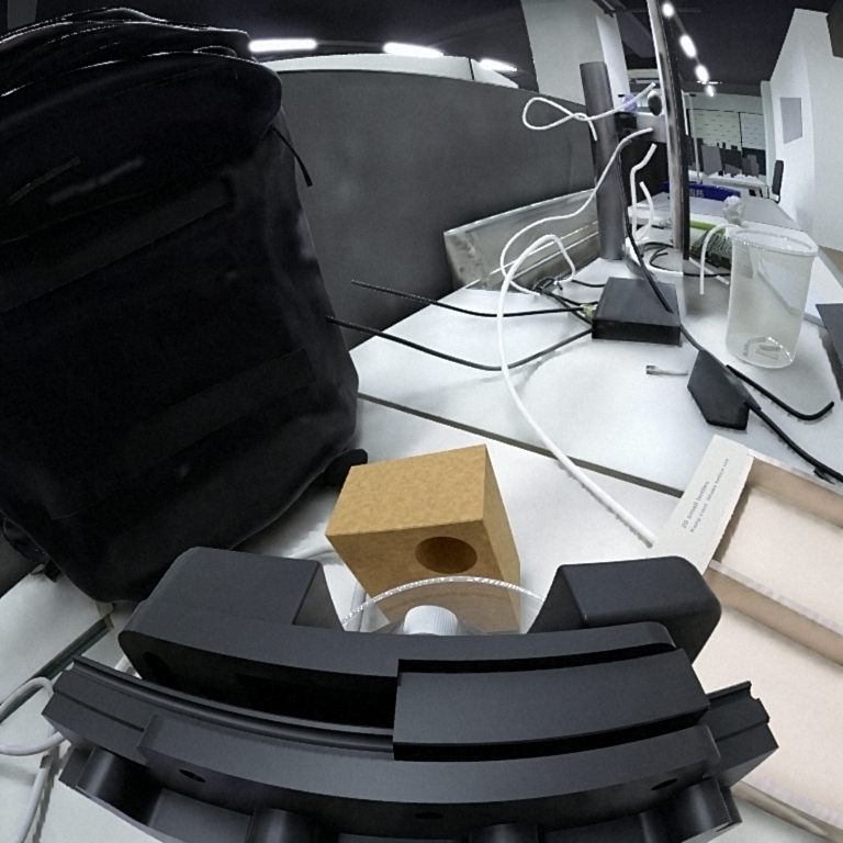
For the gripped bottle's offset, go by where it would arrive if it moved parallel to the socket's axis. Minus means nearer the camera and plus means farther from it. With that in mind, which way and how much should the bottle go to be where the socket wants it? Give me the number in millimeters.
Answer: -13.4 mm
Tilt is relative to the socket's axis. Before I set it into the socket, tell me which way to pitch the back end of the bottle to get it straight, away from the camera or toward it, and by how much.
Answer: Away from the camera by 5.9°
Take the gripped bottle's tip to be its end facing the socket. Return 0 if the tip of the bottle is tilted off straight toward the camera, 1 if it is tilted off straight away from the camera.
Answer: 1
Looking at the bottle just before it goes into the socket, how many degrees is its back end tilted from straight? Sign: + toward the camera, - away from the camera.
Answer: +5.9°
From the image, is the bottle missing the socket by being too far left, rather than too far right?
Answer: Yes
